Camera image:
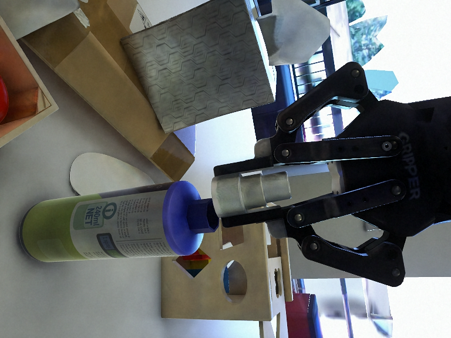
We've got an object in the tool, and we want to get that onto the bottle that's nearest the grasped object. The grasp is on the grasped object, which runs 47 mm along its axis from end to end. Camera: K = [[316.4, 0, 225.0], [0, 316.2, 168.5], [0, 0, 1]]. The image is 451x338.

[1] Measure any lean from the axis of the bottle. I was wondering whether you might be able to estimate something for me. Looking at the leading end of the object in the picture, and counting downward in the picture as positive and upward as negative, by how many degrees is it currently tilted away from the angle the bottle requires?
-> +3°
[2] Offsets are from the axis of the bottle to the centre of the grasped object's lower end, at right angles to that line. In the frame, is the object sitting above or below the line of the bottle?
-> Above
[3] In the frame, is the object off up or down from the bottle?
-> up
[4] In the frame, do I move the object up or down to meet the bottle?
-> down
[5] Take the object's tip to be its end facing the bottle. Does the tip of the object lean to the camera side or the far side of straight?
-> It leans to the camera side, by 9°.
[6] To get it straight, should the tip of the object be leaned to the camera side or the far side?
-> Lean it 9° to the far side.
